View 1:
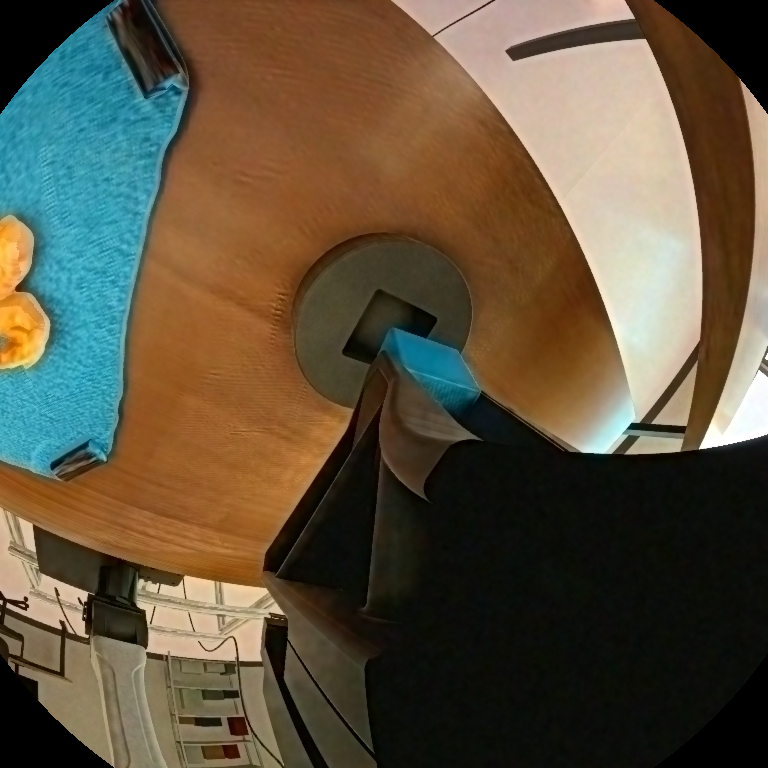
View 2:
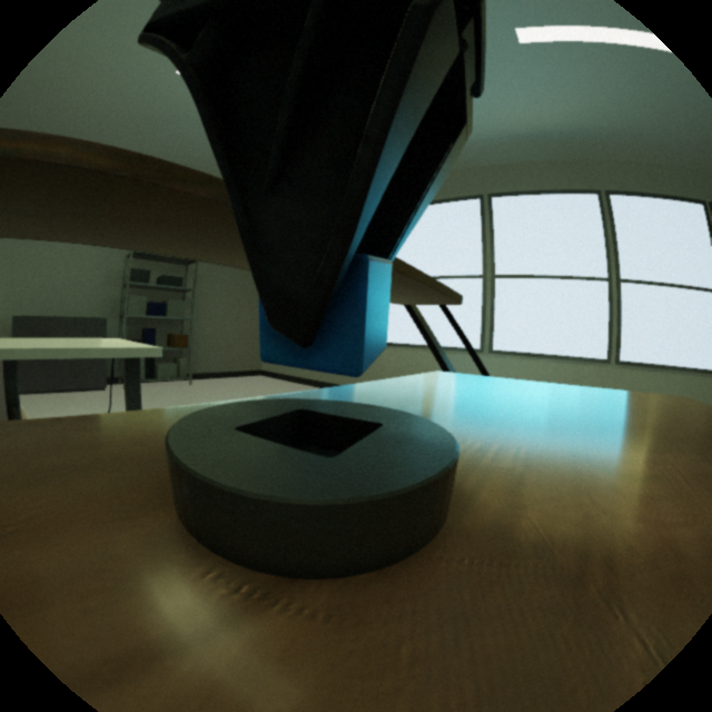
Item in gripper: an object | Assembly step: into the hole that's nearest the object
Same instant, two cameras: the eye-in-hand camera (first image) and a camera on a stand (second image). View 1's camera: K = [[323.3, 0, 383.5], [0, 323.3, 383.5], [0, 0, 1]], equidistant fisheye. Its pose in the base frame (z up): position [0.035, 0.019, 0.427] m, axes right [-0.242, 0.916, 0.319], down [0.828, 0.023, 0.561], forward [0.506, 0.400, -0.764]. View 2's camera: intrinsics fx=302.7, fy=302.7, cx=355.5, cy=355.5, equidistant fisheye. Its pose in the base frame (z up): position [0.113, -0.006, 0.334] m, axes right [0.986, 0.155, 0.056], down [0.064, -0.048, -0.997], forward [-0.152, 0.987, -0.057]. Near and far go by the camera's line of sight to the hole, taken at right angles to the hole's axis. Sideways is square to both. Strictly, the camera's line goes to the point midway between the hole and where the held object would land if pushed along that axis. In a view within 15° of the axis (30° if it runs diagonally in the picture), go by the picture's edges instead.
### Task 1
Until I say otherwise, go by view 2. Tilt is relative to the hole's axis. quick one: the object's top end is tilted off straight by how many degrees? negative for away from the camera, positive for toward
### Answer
+13°

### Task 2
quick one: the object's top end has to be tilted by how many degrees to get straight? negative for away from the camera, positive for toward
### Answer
-13°

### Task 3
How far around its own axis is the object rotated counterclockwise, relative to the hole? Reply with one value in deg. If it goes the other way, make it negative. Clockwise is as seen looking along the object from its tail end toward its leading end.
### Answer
+8

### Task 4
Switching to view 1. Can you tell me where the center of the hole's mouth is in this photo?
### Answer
[391, 335]

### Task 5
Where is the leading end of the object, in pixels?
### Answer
[410, 367]

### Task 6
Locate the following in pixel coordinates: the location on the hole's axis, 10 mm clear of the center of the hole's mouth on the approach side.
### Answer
[399, 346]

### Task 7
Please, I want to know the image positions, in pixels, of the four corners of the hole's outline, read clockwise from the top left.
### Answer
[377, 287], [439, 318], [402, 375], [340, 354]

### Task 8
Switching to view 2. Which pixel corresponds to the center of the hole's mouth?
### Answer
[312, 427]

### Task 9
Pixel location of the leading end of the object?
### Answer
[328, 355]

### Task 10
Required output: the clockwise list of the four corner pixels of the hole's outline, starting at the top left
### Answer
[231, 428], [301, 408], [385, 423], [332, 458]

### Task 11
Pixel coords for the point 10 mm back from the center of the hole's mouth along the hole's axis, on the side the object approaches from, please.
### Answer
[313, 394]

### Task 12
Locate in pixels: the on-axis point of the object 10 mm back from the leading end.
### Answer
[329, 321]

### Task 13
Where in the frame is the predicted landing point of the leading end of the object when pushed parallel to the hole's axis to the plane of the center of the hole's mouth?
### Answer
[325, 427]

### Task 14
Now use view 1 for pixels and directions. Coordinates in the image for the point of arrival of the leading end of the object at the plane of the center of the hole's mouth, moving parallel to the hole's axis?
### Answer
[392, 342]

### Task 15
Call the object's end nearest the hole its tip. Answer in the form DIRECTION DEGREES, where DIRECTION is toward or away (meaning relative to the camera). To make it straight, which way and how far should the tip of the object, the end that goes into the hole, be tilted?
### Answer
toward 9

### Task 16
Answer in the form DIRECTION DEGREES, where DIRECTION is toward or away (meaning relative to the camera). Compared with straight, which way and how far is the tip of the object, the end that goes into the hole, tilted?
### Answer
away 9
